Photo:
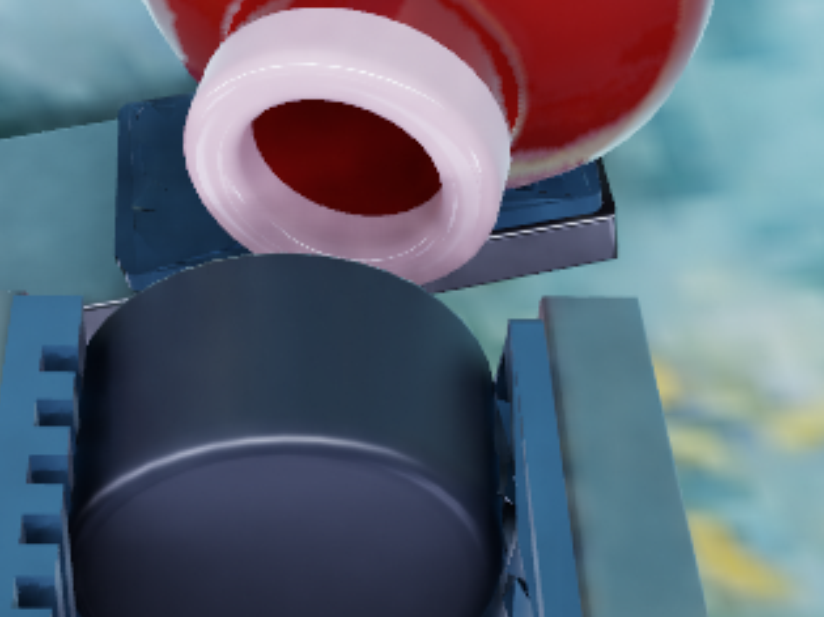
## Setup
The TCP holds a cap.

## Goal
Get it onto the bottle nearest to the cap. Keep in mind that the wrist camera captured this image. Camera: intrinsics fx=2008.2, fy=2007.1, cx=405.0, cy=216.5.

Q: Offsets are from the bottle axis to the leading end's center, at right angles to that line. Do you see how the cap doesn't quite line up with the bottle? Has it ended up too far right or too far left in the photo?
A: It's ended up too far right.
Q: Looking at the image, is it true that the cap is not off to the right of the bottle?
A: No
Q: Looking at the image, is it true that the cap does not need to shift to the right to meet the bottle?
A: Yes
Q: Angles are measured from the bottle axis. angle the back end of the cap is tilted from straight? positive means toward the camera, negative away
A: +7°
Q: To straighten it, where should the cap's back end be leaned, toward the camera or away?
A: It should be leaned away from the camera.
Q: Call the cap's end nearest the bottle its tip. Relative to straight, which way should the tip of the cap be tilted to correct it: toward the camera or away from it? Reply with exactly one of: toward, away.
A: toward
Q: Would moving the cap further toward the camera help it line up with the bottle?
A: Yes
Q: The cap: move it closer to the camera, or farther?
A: Closer
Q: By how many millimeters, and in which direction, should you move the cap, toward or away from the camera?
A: 2 mm toward the camera
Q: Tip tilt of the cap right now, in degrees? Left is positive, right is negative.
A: +13°
